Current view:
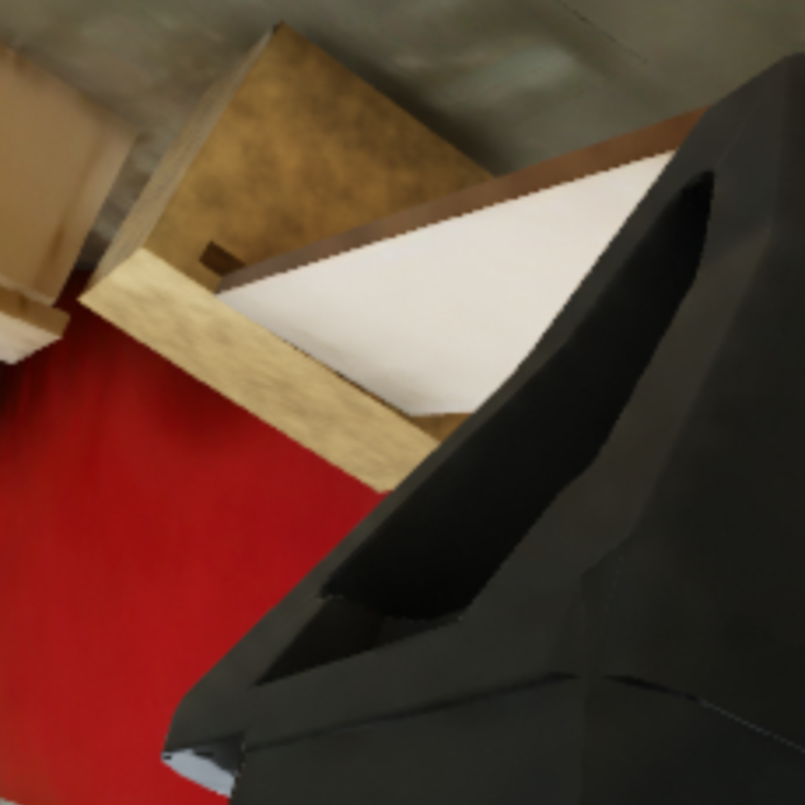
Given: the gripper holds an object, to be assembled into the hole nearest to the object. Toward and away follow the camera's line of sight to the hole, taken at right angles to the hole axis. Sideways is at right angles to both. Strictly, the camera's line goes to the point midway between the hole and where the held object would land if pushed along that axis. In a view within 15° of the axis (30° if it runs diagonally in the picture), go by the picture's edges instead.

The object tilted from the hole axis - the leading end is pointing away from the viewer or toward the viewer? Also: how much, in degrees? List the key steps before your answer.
Leading end at (317, 347)
50 mm back along its center line: (399, 332)
If it were straight, that would be at (420, 303)
The difference has a component of 29.5 px toward the viewer
At about 4.6 px/mm, that's 29.5 / 4.6 = 6.4 mm
Its back end leans asin(6.4 / 50) = 7° that way, so its leading end points away from the viewer
Final answer: Away, 7°

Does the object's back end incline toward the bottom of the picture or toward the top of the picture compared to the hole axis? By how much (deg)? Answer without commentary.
Down, 4°

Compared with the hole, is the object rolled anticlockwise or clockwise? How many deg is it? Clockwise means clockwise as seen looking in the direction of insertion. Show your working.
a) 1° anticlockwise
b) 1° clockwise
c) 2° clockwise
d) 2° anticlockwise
Across its leading end, its midline runs from (312, 357) to (322, 338)
Matched to the hole, that would run from (312, 357) to (323, 338)
So it's rolled about 2° anticlockwise
Final answer: d
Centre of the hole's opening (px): (304, 317)
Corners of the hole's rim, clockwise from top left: (210, 240), (405, 371), (395, 392), (197, 261)
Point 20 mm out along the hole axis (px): (340, 300)
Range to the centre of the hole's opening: 33.1 cm
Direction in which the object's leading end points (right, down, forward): [-0.54, 0.07, 0.84]
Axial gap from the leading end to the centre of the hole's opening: 0.5 mm
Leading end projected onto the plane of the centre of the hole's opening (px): (316, 348)
